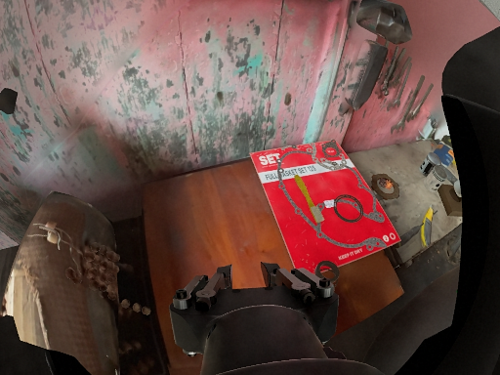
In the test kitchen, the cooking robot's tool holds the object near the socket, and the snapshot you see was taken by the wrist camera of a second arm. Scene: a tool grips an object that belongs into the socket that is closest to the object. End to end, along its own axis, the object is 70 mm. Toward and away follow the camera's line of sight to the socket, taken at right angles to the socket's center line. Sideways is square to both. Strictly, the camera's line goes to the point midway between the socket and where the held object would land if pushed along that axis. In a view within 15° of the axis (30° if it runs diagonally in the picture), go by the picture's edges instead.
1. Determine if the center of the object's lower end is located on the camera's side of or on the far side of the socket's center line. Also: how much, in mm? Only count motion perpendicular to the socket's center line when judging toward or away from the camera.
Hard to tell from this view: probably between 10.0 mm to the camera's side and 19.0 mm to the far side. A closer look or another angle would help.
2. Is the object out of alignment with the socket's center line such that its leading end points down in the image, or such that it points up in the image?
Up
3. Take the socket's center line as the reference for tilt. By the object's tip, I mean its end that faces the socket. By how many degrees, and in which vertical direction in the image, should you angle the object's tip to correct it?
10.4° down
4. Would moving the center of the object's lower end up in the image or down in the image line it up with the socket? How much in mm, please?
Hard to tell from this view: probably between 2.0 mm up and 13.0 mm down. I'd look again from closer, or from another side.
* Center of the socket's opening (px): (455, 195)
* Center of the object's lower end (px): (458, 190)
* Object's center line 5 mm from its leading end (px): (459, 189)
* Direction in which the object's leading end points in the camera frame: [-0.10, 0.48, 0.87]
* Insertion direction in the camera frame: [-0.02, 0.61, 0.79]
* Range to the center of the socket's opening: 85.8 cm
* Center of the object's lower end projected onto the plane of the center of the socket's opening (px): (454, 194)
